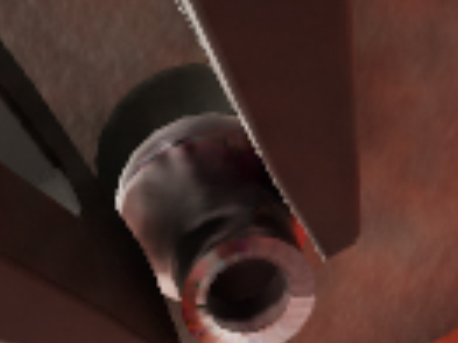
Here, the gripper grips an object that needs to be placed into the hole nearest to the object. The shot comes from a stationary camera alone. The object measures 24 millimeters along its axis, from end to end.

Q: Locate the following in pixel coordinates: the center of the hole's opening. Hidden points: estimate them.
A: (186, 154)
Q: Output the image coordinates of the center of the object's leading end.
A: (201, 192)
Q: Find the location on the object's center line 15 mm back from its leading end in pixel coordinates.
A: (225, 251)
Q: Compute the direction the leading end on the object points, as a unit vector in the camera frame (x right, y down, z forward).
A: [-0.06, -0.45, 0.89]
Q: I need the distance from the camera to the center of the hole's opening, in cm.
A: 11.2 cm
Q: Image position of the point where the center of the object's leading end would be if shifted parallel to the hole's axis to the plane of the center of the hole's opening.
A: (173, 169)
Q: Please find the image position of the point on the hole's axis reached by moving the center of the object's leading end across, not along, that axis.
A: (216, 176)
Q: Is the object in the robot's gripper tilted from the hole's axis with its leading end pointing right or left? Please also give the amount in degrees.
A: right, 10°
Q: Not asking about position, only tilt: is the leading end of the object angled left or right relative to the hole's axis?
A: right
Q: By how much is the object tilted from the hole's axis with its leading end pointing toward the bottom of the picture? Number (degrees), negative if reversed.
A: -4
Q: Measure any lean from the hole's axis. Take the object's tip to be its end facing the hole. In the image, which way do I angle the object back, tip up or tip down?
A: Tip down
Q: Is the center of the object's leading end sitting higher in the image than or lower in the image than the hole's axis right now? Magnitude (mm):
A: lower, 1.4 mm
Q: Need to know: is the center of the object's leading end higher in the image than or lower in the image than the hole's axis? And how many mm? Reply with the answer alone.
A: lower, 1.4 mm
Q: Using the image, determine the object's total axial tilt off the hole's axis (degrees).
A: 11°
